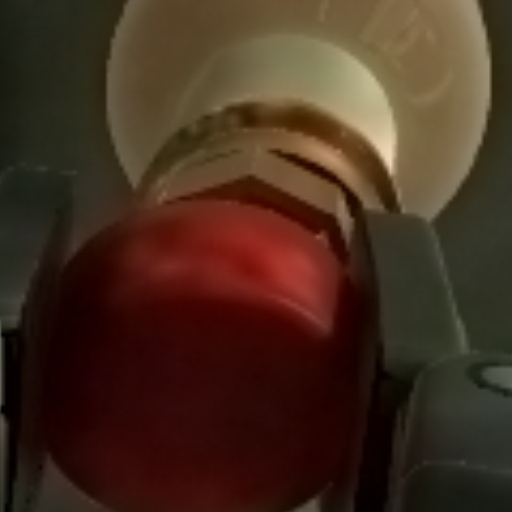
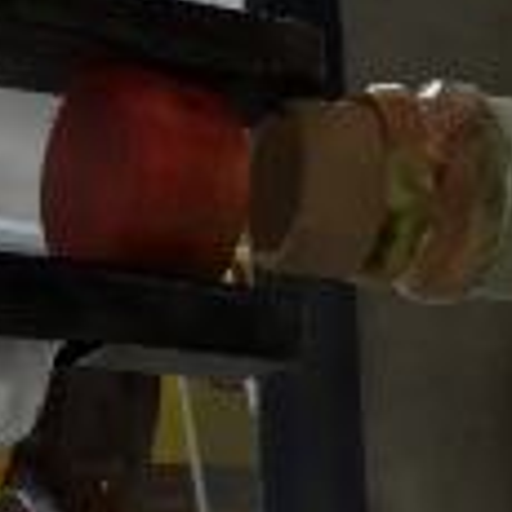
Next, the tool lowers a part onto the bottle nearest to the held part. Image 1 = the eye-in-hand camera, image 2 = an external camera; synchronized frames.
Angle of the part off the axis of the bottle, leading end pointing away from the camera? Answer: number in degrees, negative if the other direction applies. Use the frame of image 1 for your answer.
-13
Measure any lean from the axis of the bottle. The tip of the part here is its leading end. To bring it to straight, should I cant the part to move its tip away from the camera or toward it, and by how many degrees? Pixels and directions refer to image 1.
Tip away from the camera, 13°
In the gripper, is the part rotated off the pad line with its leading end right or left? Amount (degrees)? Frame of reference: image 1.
right, 2°
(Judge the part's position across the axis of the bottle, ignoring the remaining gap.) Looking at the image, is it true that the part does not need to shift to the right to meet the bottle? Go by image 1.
No
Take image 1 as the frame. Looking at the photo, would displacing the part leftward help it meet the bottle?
No
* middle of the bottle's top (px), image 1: (242, 293)
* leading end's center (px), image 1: (202, 325)
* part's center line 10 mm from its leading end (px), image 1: (190, 395)
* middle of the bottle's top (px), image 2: (273, 182)
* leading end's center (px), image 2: (191, 196)
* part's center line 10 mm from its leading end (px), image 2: (113, 181)
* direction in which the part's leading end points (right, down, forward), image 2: [0.81, 0.23, 0.54]
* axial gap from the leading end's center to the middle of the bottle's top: 10 mm
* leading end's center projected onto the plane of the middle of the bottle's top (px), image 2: (272, 205)
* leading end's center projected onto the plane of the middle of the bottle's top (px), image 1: (212, 286)
